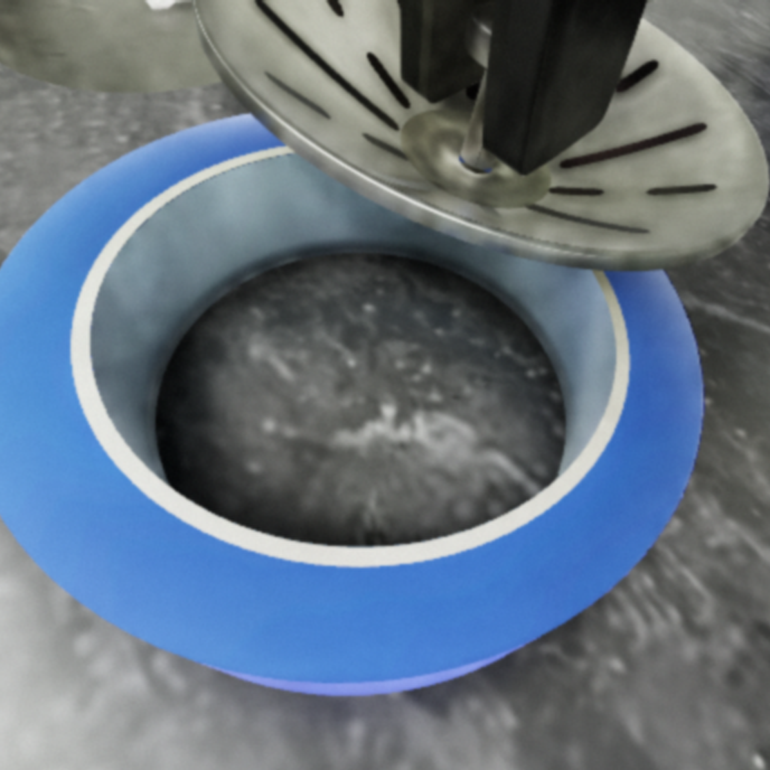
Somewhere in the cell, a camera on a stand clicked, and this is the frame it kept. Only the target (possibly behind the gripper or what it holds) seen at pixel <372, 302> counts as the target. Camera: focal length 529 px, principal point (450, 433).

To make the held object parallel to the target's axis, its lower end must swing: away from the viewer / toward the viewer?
away
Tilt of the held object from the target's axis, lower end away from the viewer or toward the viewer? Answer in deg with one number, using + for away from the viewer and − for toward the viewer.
-2
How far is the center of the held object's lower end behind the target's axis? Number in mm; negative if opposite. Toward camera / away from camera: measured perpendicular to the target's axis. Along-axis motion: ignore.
29.6
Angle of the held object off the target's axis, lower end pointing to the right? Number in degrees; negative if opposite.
-7
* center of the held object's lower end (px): (475, 166)
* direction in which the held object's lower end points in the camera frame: [-0.26, 0.51, 0.82]
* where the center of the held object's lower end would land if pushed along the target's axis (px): (470, 193)
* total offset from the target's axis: 32.8 mm
